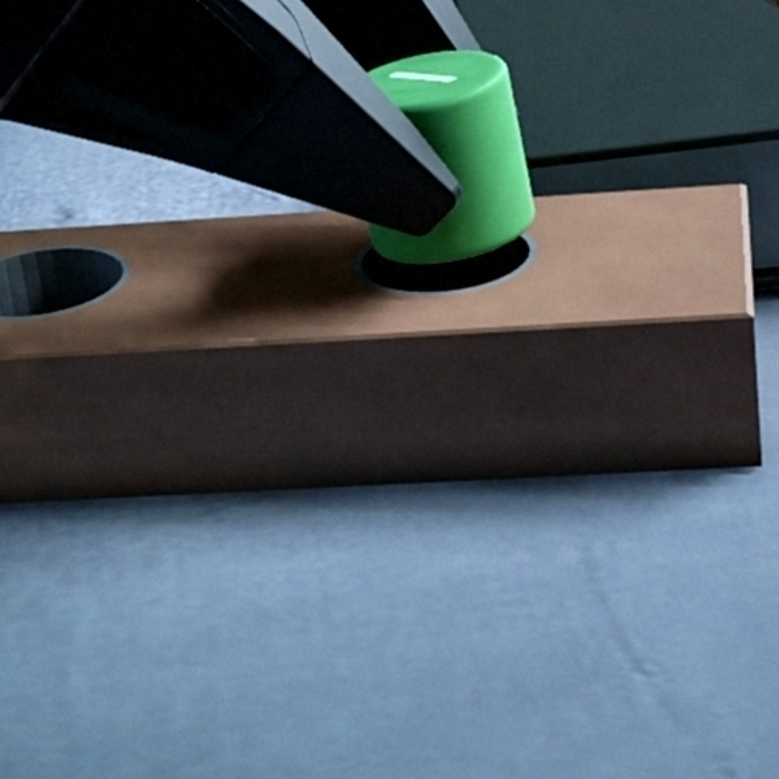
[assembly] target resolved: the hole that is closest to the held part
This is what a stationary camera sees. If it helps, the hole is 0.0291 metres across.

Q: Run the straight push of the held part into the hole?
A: Not yet. Tilt the held part's top 5° right, pivoting on its bottom. Shift the held part 2 mm left and 2 mm to the near side. Then guide it straight in.
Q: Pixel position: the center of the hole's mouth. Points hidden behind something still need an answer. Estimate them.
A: (445, 257)
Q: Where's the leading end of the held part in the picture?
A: (454, 232)
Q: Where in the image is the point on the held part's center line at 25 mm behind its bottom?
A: (426, 96)
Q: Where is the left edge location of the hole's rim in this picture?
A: (360, 266)
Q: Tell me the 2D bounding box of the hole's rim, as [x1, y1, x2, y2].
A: [360, 223, 530, 292]
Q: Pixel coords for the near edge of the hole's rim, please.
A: (448, 291)
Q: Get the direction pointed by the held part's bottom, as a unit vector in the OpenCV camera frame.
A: [0.20, 0.90, 0.38]
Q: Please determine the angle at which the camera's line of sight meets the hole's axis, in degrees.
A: 67°
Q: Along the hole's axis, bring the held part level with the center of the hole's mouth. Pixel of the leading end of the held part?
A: (456, 250)
